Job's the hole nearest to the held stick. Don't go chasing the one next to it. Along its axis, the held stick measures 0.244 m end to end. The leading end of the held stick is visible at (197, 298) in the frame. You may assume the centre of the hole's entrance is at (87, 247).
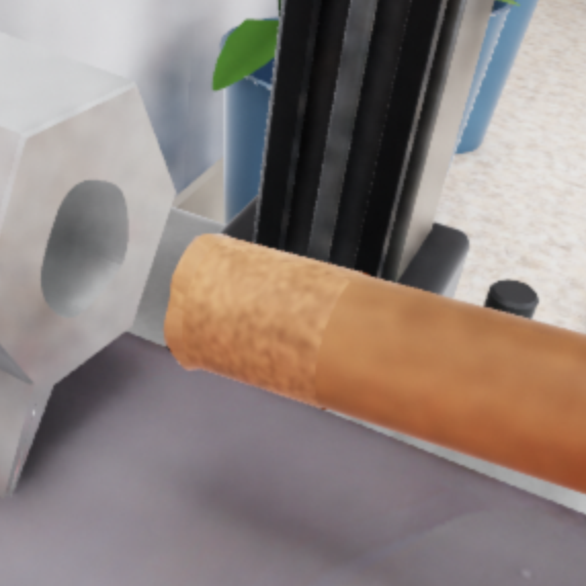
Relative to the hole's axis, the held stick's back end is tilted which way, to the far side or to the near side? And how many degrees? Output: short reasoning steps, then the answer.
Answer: If it were straight, the held stick would be seen about 65° from end-on
It's seen about 61° from end-on
Its back end leans 65 - 61 = 4° to the near side, so its leading end points to the far side
Final answer: 4° to the near side

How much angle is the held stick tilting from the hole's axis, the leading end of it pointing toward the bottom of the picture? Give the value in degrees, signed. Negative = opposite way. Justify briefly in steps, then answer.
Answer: Leading end at (197, 298)
50 mm back along its center line: (554, 404)
If it were straight, that would be at (538, 448)
The difference has a component of 46.1 px toward the top of the picture
At about 8.5 px/mm, that's 46.1 / 8.5 = 5.4 mm
Its back end leans asin(5.4 / 50) = 6° that way, so its leading end points toward the bottom of the picture
Final answer: 6

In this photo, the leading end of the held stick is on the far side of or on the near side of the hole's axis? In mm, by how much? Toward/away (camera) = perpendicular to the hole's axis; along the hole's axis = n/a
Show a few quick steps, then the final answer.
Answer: Leading end at (197, 298), hole at (87, 247)
Gap along the axis ≈ 19.1 mm
Pushed straight in, it lands at (85, 249)
Its miss has a component of 0.9 px to the near side
Scale that way ≈ 3.86 px/mm
Offset = 0.9 / 3.86 = 0.2 mm
Final answer: 0.2 mm to the near side

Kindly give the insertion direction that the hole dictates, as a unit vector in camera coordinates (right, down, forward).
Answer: [-0.86, -0.43, 0.28]
